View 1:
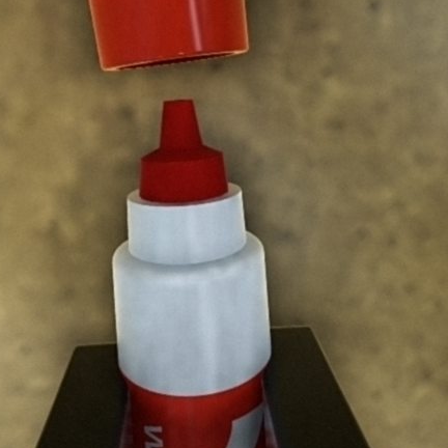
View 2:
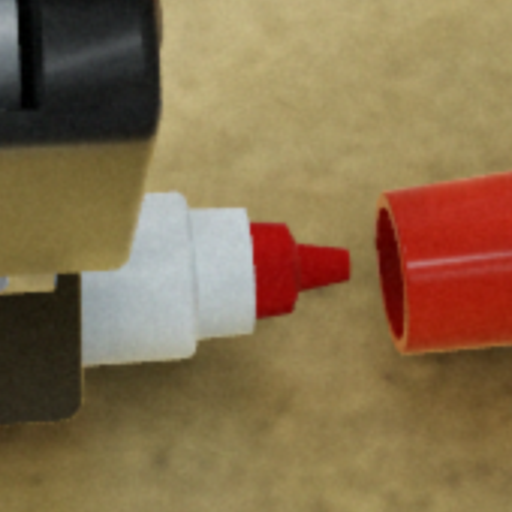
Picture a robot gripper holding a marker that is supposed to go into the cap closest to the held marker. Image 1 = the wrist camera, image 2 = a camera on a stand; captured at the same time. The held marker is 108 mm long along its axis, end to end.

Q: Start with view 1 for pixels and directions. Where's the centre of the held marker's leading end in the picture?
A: [177, 100]
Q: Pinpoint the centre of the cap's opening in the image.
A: [175, 61]
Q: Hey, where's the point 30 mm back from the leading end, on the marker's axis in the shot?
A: [196, 373]
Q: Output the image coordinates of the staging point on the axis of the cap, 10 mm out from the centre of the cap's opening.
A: [187, 149]
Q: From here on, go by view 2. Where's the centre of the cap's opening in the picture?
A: [391, 273]
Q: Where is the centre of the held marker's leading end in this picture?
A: [348, 264]
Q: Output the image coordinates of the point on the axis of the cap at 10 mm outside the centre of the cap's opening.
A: [292, 286]
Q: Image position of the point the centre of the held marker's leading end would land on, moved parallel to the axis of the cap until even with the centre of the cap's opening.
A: [391, 259]
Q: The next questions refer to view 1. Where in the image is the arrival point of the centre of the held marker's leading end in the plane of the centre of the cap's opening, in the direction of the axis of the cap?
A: [172, 60]
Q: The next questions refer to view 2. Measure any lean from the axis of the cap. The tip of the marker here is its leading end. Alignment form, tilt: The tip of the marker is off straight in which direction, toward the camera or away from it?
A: The tip is off straight by 2° toward the camera.
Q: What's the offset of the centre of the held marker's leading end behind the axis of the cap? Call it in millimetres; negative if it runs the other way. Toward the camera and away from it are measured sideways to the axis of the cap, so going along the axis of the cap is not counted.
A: -1.1
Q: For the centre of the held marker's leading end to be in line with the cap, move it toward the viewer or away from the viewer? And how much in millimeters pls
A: Away, 1.1 mm
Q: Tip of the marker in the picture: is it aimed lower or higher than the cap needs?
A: lower
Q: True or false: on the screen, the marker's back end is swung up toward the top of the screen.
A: True
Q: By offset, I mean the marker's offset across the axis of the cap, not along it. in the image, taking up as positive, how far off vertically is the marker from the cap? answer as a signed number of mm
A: +1.4 mm
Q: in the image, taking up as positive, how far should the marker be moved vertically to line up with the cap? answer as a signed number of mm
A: -1.4 mm
